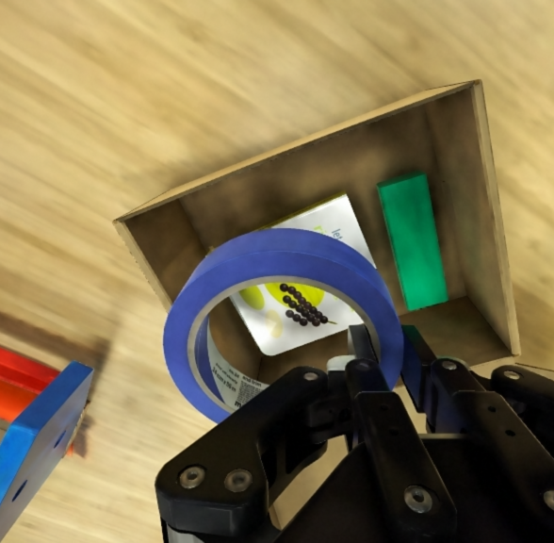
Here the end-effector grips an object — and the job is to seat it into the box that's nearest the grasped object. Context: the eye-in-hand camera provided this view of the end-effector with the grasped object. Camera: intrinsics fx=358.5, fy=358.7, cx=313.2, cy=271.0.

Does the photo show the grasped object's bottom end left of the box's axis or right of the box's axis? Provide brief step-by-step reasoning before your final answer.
Leading end at (288,327), box at (335,298)
Gap along the axis ≈ 16.5 mm
Pushed straight in, it lands at (290,310)
Its miss has a component of 45.7 px left
Scale that way ≈ 1.9 px/mm
Offset = 45.7 / 1.9 = 24.1 mm
Answer: Left

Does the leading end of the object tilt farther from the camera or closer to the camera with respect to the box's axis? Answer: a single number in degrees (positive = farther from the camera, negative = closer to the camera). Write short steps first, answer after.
If it were straight, the object would be seen about 33° from end-on
It's seen about 36° from end-on
Its rear end leans 36 - 33 = 3° farther from the camera, so its leading end points closer to the camera
Answer: -3

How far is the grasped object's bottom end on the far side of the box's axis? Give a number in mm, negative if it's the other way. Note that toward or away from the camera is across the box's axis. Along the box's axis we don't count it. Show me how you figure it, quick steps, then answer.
Leading end at (288,327), box at (335,298)
Gap along the axis ≈ 16.5 mm
Pushed straight in, it lands at (290,310)
Its miss has a component of 12.5 px farther from the camera
Scale that way ≈ 1.67 px/mm
Offset = 12.5 / 1.67 = 7.5 mm
Answer: +7.5

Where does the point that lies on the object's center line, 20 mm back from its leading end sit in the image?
(285,354)

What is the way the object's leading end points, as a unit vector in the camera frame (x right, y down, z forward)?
[0.00, -0.45, 0.89]

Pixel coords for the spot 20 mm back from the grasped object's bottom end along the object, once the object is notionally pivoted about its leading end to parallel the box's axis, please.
(284,352)
